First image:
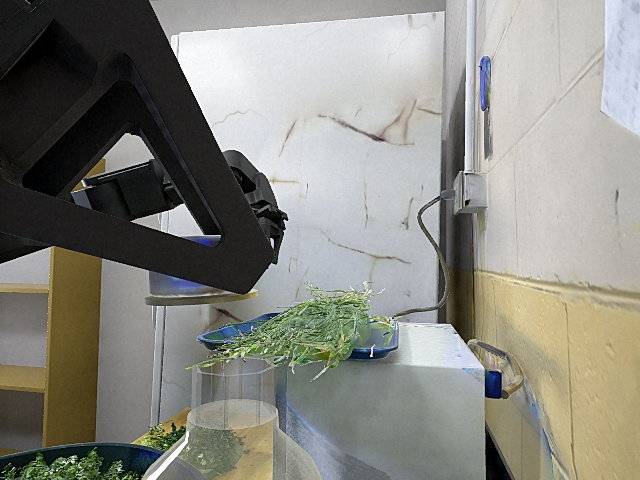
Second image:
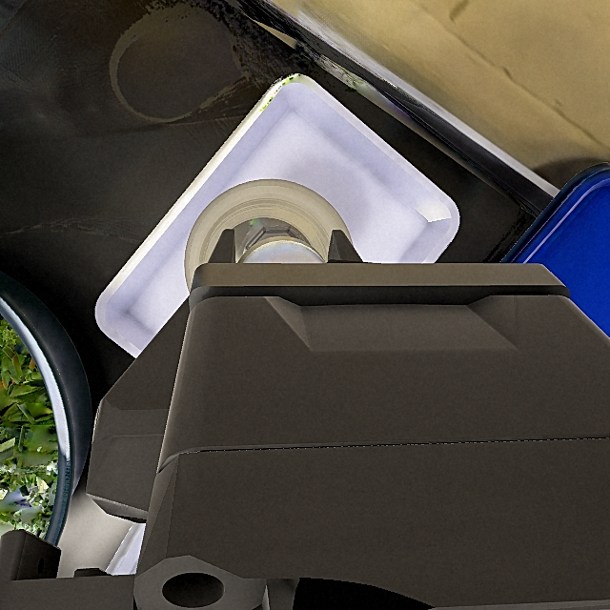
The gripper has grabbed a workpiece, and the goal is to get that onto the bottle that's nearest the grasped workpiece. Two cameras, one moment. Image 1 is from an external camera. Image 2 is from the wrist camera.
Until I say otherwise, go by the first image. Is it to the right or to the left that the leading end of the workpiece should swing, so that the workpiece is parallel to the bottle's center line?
Left
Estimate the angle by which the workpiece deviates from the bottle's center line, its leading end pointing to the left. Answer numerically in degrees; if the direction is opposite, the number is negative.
-3.7
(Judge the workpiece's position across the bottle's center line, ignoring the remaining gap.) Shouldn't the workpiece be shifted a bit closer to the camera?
No
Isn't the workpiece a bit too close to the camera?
Yes
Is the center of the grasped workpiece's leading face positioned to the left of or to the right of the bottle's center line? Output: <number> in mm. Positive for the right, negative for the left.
-9.7
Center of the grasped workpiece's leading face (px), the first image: (203,298)
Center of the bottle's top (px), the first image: (234,365)
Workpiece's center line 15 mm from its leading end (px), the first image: (200,248)
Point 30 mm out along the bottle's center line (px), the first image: (236,267)
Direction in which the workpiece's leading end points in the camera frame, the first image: [0.05, 1.00, -0.03]
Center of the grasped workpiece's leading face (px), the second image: (281,286)
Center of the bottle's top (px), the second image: (278,258)
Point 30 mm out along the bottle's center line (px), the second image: (282,254)
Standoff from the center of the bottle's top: 20.5 mm
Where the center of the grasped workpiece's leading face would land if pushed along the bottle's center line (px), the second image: (279,285)
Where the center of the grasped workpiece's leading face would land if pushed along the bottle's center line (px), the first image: (201,368)
